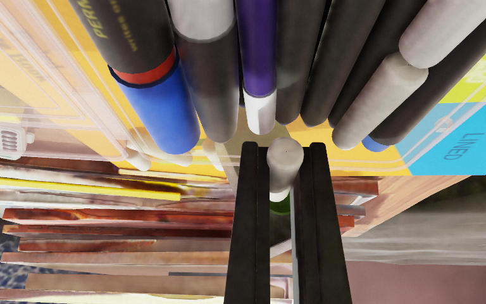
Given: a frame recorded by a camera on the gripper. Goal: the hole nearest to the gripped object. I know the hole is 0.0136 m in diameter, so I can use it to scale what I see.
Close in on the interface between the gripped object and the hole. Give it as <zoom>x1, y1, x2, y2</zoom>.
<zoom>220, 140, 320, 240</zoom>
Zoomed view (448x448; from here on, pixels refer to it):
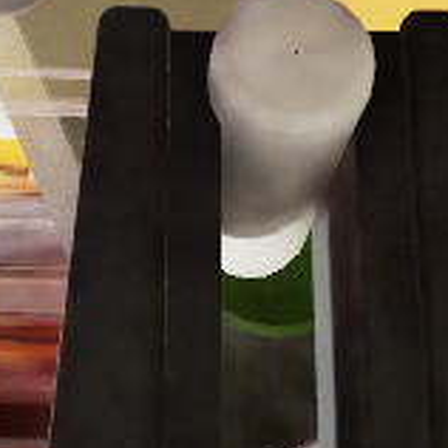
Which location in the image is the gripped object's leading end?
[249, 225]
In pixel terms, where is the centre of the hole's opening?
[275, 235]
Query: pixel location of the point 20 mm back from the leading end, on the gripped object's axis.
[271, 144]
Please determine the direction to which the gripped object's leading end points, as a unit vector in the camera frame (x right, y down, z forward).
[0.01, 0.35, 0.94]
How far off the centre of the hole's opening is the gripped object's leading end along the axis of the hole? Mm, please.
0.9 mm
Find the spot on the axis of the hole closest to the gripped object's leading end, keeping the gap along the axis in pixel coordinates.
[276, 232]
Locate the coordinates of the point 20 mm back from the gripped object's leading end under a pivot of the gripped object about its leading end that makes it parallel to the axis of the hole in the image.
[272, 143]
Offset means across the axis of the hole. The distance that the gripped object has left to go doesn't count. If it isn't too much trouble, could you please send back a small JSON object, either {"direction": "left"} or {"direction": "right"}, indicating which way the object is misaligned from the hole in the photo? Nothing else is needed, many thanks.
{"direction": "left"}
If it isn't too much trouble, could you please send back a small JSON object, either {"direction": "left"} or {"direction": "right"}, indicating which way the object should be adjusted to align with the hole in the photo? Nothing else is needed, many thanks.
{"direction": "right"}
